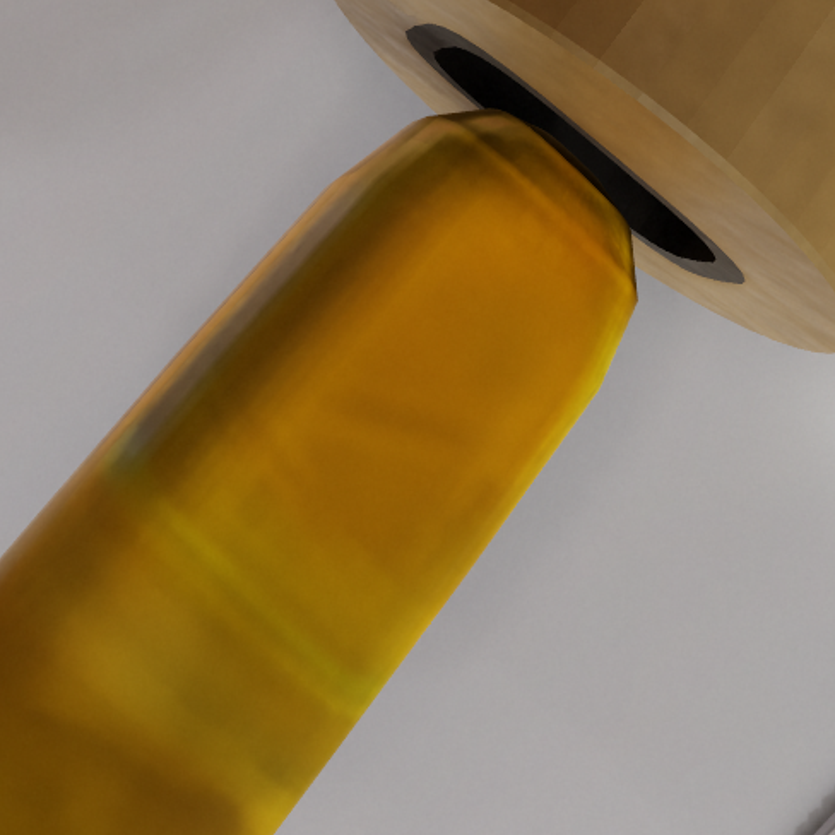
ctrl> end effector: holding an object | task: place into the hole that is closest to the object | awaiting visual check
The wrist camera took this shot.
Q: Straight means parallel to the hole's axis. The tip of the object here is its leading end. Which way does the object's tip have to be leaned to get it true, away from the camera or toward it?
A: Toward
